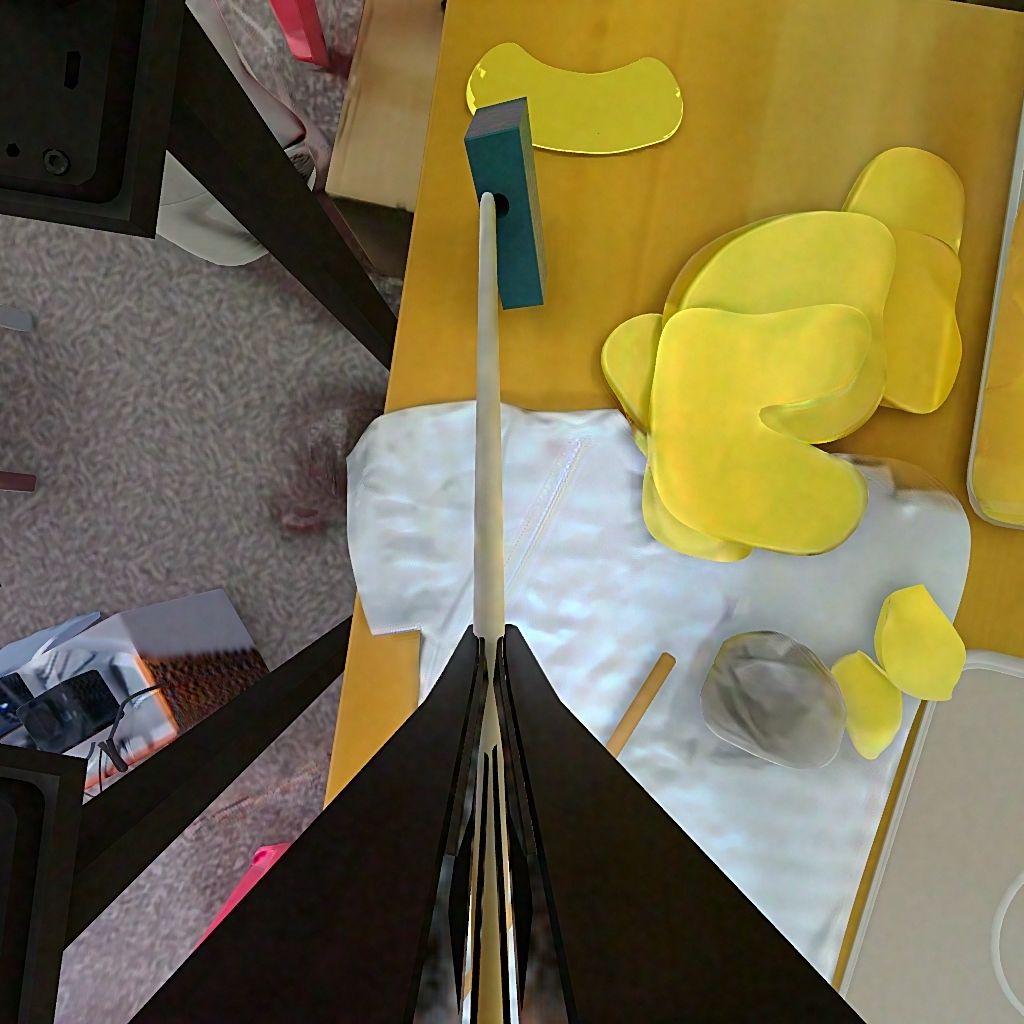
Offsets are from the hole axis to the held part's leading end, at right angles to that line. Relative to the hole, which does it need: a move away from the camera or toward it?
away
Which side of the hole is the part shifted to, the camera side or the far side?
The camera side, 4.0 mm.
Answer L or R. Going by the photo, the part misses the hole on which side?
L
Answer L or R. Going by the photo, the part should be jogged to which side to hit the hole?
R
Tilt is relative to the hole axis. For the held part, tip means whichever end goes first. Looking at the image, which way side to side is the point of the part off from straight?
Left
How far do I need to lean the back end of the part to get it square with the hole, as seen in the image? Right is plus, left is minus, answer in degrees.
-11°
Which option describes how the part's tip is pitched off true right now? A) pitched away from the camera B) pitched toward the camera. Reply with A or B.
B
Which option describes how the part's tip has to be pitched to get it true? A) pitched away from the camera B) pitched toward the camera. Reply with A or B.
A
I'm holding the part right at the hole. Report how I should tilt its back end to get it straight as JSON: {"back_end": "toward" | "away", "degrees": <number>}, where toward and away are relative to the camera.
{"back_end": "toward", "degrees": 11}
